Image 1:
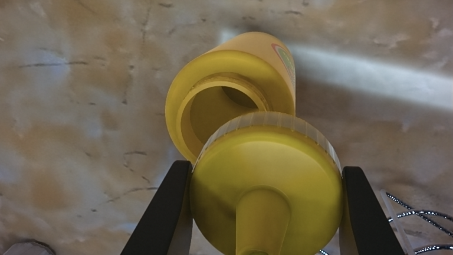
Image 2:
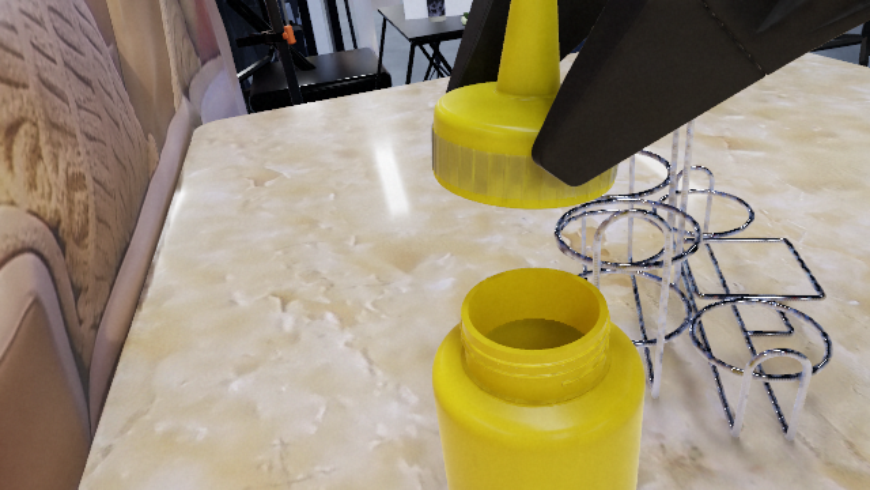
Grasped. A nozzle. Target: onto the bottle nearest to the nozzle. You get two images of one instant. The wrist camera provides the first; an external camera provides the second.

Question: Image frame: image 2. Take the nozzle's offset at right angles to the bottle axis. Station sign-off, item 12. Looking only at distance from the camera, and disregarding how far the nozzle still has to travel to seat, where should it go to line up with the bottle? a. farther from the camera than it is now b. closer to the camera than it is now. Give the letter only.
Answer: b
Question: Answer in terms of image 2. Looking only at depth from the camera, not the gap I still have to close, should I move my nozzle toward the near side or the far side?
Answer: Toward the near side.
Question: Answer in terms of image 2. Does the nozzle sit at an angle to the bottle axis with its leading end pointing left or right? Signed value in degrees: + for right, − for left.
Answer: -6
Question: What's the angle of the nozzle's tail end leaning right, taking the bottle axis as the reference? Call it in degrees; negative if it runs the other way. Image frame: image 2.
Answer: 6
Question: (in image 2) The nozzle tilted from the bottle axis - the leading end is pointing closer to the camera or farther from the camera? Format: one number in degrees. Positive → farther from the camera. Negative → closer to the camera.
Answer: -2
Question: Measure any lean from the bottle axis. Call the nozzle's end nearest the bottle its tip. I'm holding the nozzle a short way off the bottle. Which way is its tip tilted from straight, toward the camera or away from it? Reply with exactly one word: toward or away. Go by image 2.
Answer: toward
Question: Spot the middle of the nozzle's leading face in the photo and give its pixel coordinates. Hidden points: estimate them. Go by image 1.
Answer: x=268, y=177
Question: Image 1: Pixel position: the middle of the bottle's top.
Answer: x=221, y=127
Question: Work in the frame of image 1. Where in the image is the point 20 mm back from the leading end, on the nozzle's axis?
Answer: x=262, y=217
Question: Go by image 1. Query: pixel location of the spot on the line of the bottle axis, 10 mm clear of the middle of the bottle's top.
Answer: x=216, y=136
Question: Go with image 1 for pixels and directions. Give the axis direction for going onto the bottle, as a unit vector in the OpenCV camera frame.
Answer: [0.14, -0.26, 0.95]
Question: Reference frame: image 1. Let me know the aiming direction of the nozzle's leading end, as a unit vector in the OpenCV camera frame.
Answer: [0.15, -0.36, 0.92]
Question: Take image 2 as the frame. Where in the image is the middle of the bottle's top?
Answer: x=532, y=306
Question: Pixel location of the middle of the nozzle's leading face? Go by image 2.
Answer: x=522, y=171
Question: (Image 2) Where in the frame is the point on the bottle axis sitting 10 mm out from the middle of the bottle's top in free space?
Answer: x=531, y=266
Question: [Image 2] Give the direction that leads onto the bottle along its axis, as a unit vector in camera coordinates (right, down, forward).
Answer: [0.11, 0.86, 0.50]
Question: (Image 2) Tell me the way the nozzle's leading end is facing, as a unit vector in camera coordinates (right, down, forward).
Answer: [0.01, 0.88, 0.48]
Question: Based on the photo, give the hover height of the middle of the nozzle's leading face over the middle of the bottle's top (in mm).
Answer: 22.6
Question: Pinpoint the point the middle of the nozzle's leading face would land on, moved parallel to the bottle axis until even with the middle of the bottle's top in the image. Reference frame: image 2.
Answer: x=526, y=260
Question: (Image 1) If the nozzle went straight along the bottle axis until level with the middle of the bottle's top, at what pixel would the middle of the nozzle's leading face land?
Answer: x=272, y=151
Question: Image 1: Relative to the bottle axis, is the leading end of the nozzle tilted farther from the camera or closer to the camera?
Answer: closer
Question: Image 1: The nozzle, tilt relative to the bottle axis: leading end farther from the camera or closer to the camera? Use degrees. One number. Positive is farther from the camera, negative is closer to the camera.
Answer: -6
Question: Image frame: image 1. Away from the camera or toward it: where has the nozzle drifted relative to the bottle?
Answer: Away from it
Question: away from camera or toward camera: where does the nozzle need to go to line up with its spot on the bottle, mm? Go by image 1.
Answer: toward camera, 1.9 mm
